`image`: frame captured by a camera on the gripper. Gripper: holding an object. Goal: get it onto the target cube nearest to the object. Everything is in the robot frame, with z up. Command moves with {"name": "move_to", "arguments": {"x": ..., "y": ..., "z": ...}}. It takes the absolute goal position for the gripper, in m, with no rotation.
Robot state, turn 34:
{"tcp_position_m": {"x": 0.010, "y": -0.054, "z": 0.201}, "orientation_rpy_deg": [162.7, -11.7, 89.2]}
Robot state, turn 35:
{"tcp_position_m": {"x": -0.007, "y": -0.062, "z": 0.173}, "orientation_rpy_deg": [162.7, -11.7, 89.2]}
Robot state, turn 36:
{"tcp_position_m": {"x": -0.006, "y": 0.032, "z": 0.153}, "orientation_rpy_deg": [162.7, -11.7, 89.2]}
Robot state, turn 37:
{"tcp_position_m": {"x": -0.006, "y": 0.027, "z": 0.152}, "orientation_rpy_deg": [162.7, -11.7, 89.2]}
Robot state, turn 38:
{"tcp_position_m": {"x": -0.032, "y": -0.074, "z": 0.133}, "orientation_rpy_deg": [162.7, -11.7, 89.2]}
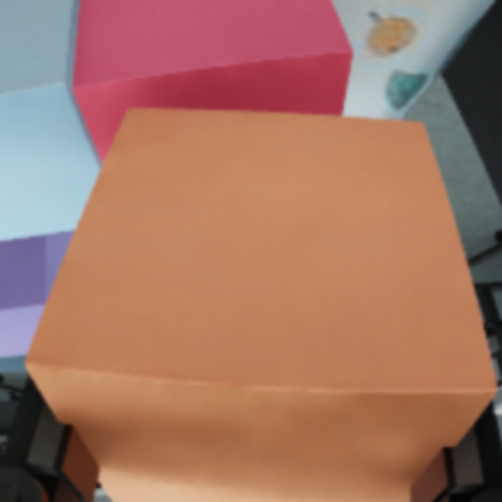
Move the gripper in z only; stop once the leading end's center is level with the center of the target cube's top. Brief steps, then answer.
Now at {"x": -0.032, "y": -0.074, "z": 0.133}
Move by {"x": 0.000, "y": 0.000, "z": -0.025}
x: -0.032 + 0.000 = -0.032
y: -0.074 + 0.000 = -0.074
z: 0.133 - 0.025 = 0.108
=> {"name": "move_to", "arguments": {"x": -0.032, "y": -0.074, "z": 0.108}}
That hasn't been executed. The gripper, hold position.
{"name": "move_to", "arguments": {"x": -0.032, "y": -0.074, "z": 0.133}}
